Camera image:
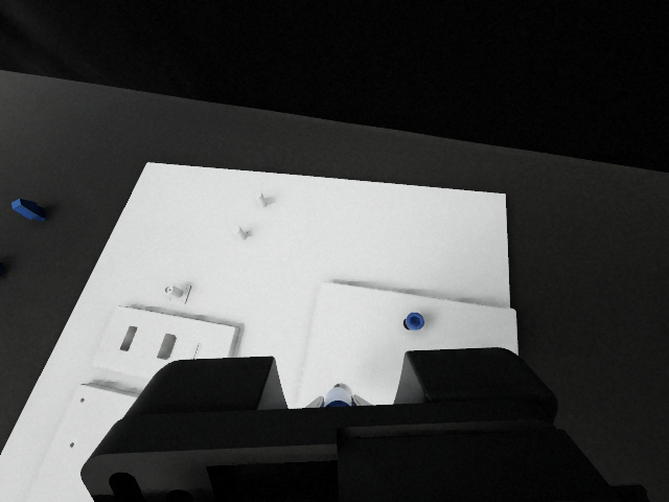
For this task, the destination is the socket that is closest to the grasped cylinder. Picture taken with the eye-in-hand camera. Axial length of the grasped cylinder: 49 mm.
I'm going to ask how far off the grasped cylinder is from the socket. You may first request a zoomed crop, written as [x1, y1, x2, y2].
[300, 350, 410, 460]
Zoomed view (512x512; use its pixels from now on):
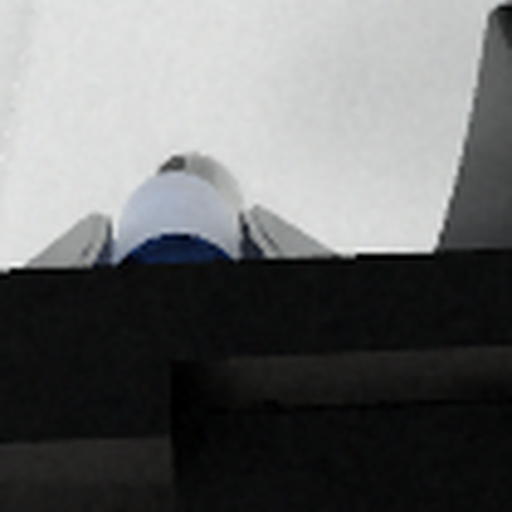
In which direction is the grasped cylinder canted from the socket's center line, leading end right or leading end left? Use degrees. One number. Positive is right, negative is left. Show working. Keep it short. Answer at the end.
Leading end at (177, 236)
10 mm back along its center line: (177, 250)
If it were straight, that would be at (170, 246)
The difference has a component of 7.7 px right
At about 7.95 px/mm, that's 7.7 / 7.95 = 1.0 mm
Its back end leans asin(1.0 / 10) = 6° that way, so its leading end points left
Answer: -6
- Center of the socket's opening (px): (192, 213)
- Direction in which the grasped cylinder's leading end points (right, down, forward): [0.01, 0.33, 0.94]
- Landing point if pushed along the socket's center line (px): (195, 212)
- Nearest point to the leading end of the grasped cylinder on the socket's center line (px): (173, 237)
